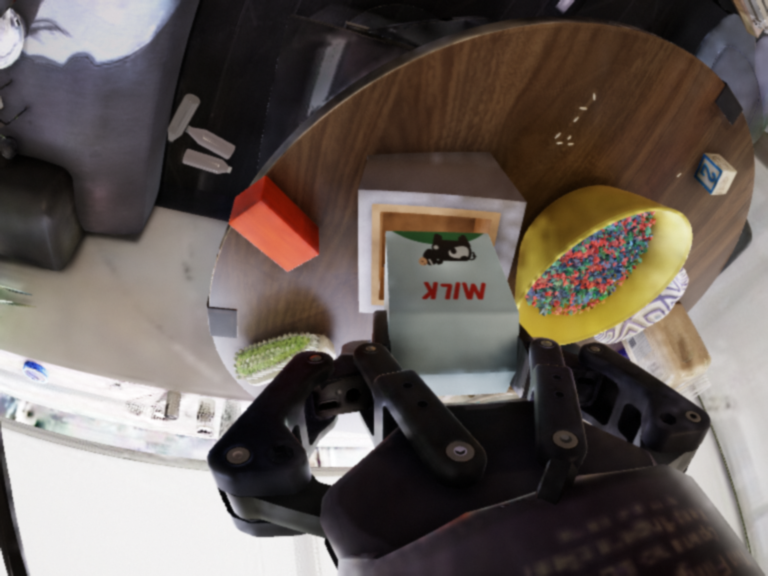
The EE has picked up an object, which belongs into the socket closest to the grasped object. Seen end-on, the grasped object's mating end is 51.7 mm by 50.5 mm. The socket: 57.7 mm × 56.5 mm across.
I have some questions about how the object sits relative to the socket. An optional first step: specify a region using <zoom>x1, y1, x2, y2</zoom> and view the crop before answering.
<zoom>270, 100, 580, 410</zoom>
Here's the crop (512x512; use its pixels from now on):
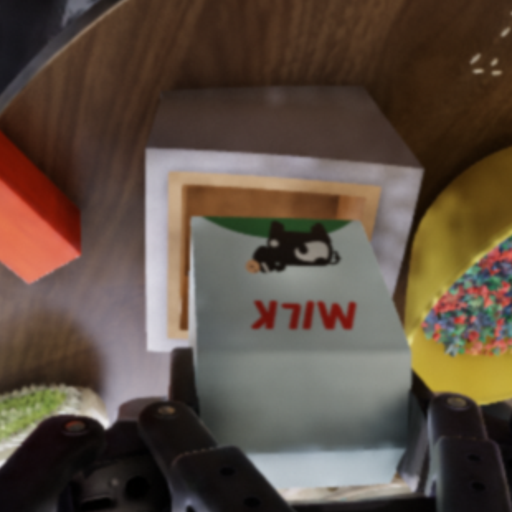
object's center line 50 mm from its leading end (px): (290, 406)
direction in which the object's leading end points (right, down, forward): [-0.02, -0.69, 0.72]
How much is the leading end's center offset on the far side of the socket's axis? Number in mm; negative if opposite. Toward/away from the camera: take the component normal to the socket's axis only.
1.0
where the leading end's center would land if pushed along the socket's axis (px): (267, 269)
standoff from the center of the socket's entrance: 6.7 mm
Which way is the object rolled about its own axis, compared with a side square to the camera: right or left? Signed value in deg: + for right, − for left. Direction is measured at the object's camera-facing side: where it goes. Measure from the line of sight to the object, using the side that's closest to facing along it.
14
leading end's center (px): (269, 281)
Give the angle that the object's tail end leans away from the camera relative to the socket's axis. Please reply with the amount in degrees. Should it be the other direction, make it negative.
8
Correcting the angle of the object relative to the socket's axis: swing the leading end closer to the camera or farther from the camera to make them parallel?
farther
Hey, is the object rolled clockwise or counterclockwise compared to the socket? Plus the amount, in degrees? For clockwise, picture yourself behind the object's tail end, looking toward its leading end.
0°
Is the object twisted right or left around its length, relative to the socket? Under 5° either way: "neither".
neither
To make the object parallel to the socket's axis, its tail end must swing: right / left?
left
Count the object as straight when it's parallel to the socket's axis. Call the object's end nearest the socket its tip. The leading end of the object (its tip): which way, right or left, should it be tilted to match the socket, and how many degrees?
Right, 2°
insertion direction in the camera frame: [0.05, -0.60, 0.80]
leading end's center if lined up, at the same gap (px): (268, 278)
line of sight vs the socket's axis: 33°
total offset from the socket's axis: 1.0 mm
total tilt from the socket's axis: 8°
